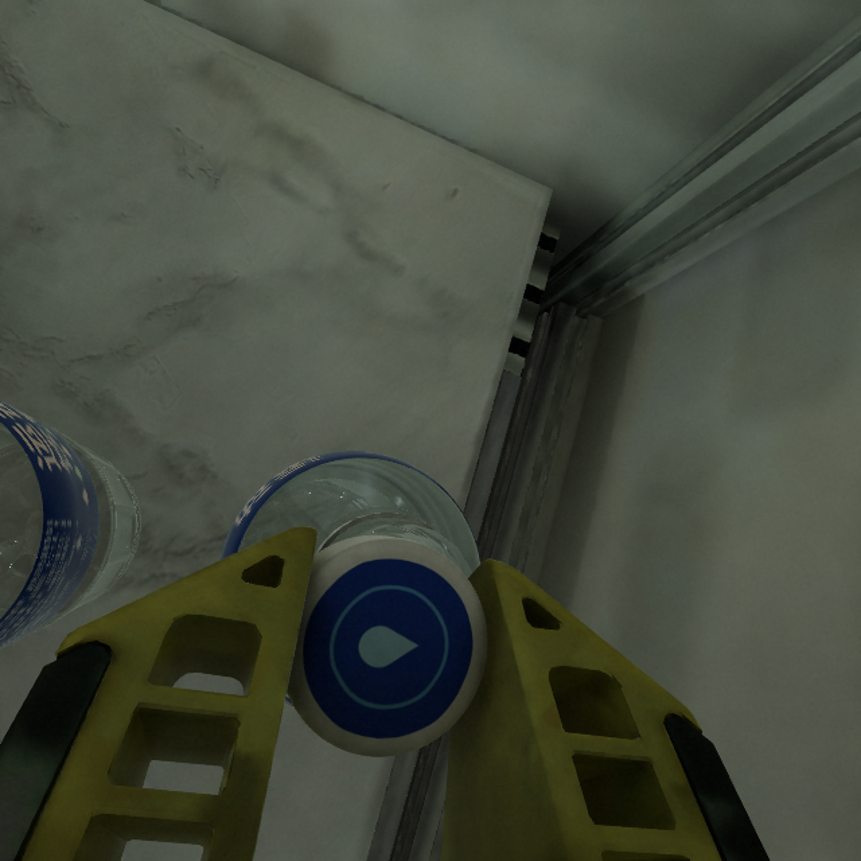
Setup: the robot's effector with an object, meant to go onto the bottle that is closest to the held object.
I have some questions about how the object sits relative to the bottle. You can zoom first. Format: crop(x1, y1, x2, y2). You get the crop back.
crop(180, 400, 600, 820)
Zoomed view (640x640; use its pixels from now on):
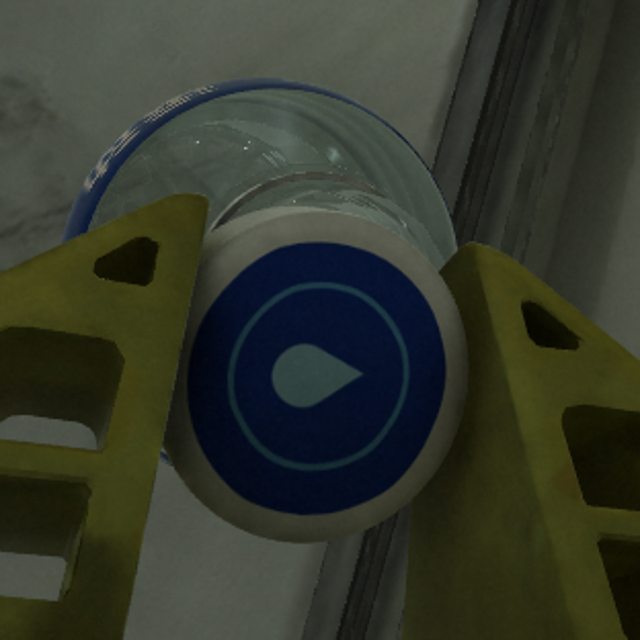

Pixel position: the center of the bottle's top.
(342, 307)

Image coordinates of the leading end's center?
(290, 351)

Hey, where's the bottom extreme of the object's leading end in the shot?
(289, 503)

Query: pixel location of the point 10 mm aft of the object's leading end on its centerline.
(309, 366)

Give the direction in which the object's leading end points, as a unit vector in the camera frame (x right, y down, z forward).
[-0.26, 0.14, 0.95]

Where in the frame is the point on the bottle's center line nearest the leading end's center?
(345, 309)

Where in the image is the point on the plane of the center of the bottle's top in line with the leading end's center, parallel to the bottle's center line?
(288, 349)

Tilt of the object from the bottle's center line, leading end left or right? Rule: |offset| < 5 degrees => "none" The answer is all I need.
none

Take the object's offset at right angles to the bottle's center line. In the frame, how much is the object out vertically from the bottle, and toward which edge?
4.2 mm, toward the bottom edge

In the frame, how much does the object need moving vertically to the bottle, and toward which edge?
4.2 mm, toward the top edge

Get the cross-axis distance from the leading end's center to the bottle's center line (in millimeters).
7.4
